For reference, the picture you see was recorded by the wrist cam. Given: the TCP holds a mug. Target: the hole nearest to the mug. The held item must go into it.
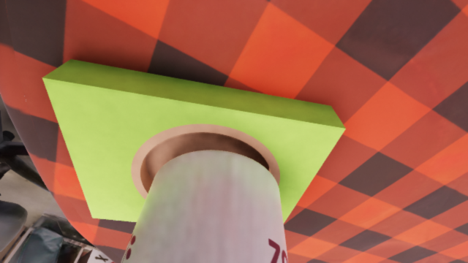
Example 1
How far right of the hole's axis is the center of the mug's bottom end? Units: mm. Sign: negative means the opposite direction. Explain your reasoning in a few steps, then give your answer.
Leading end at (216, 192), hole at (206, 183)
Gap along the axis ≈ 2.1 mm
Pushed straight in, it lands at (216, 189)
Its miss has a component of 10.5 px right
Scale that way ≈ 1.51 px/mm
Offset = 10.5 / 1.51 = 7.0 mm
=> 7.0
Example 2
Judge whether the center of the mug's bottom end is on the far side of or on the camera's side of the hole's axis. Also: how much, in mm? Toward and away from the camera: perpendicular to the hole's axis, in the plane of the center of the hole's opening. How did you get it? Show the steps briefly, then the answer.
Leading end at (216, 192), hole at (206, 183)
Gap along the axis ≈ 2.1 mm
Pushed straight in, it lands at (216, 189)
Its miss has a component of 5.9 px away from the camera
Scale that way ≈ 0.94 px/mm
Offset = 5.9 / 0.94 = 6.3 mm
=> far side, 6.3 mm
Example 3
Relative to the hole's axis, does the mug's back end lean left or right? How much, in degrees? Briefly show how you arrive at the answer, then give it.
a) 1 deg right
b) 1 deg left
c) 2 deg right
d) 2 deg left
Leading end at (216, 192)
30 mm back along its center line: (211, 237)
If it were straight, that would be at (213, 237)
The difference has a component of 2.2 px left
At about 1.79 px/mm, that's 2.2 / 1.79 = 1.2 mm
Its back end leans asin(1.2 / 30) = 2° that way, so its leading end points right
=> d
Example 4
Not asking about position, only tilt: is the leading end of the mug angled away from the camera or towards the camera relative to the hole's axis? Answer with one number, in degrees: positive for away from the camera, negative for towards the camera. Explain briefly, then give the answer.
If it were straight, the mug would be seen about 54° from end-on
It's seen about 55° from end-on
Its back end leans 55 - 54 = 1° away from the camera, so its leading end points towards the camera
=> -1
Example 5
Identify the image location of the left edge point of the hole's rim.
(139, 178)
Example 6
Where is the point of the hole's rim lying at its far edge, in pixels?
(204, 218)
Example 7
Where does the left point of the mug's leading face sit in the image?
(154, 186)
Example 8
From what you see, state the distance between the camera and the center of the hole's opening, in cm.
15.0 cm
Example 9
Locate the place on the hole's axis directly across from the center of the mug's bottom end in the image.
(206, 186)
